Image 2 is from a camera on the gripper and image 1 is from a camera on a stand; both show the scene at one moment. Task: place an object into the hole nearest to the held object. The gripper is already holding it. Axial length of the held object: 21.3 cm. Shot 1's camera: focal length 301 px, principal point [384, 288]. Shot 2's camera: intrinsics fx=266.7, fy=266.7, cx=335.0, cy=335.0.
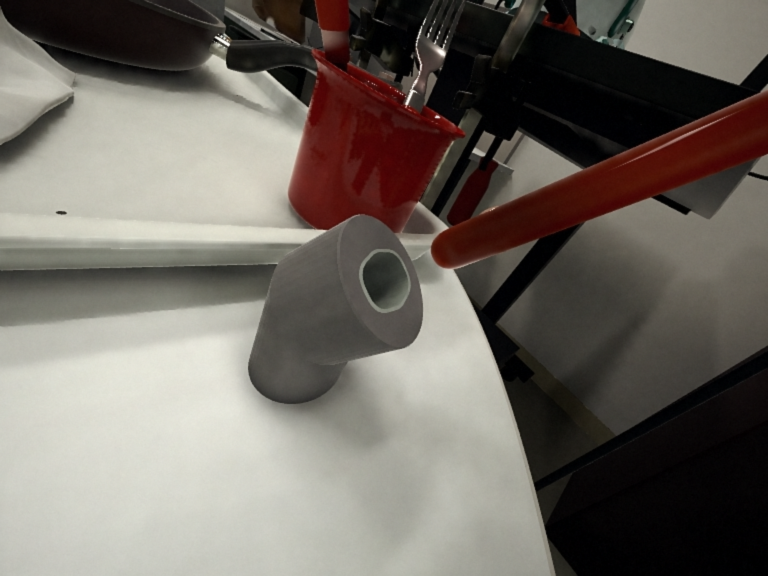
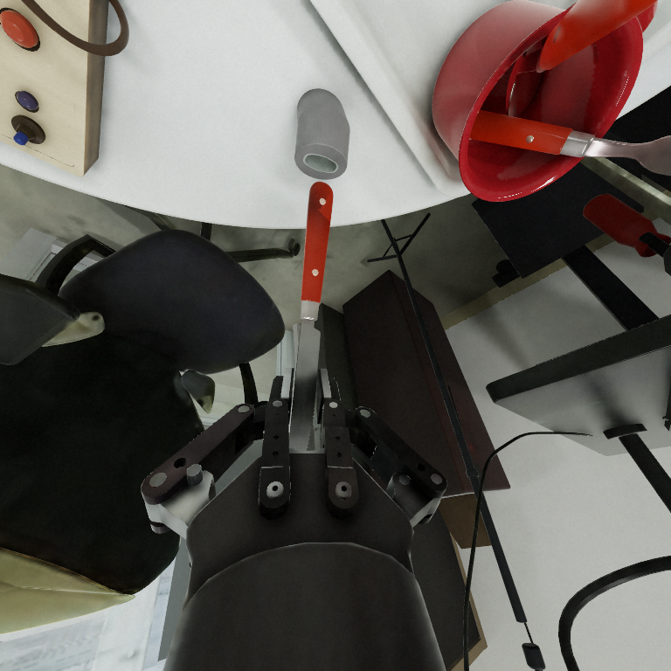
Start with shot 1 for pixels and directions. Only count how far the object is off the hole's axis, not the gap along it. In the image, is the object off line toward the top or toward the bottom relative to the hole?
Toward the top
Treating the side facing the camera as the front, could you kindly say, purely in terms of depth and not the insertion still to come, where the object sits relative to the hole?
Behind it
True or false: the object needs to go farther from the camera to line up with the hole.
False
